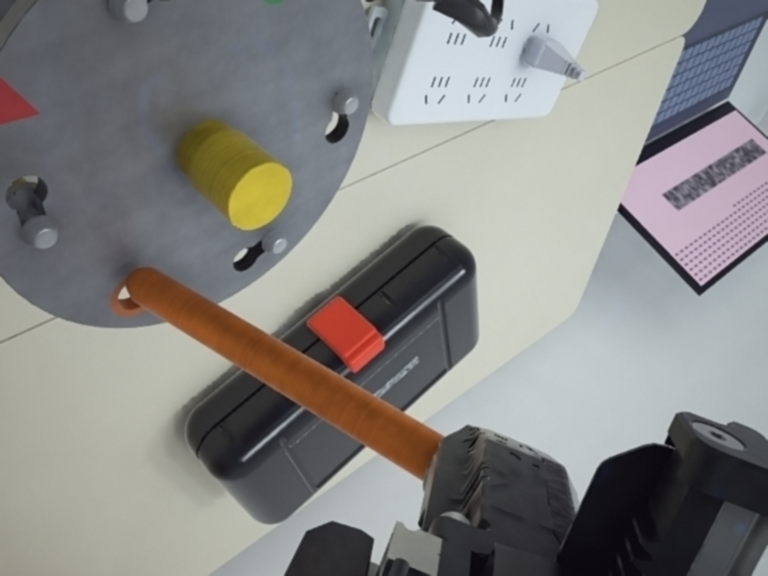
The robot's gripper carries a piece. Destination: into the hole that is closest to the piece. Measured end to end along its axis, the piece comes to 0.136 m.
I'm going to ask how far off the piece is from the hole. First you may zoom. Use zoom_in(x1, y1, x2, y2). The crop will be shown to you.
zoom_in(40, 220, 240, 420)
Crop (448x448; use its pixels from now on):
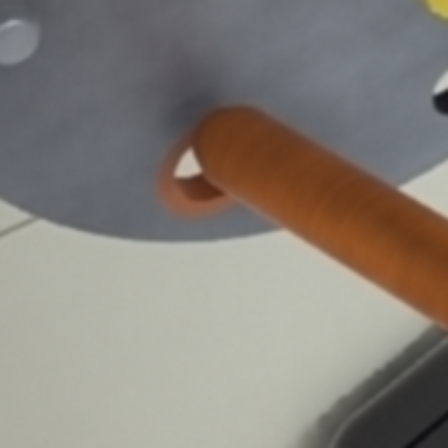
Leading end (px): (217, 134)
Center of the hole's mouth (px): (216, 165)
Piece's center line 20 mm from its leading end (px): (316, 194)
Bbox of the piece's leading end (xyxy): [187, 101, 245, 167]
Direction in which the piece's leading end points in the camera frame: [-0.80, -0.40, 0.44]
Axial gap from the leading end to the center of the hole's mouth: 4.5 mm
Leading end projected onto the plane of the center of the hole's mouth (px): (200, 116)

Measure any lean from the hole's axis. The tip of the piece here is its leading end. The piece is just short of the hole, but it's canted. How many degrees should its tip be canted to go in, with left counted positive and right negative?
-13°

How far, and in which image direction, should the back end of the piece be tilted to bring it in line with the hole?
13° to the left

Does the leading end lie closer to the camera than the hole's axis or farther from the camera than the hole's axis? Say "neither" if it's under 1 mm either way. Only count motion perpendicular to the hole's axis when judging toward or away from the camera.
Closer

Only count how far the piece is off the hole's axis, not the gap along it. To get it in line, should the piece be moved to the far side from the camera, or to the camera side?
To the far side from the camera, 9.9 mm.

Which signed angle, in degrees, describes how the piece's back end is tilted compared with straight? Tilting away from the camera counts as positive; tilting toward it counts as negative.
-2°
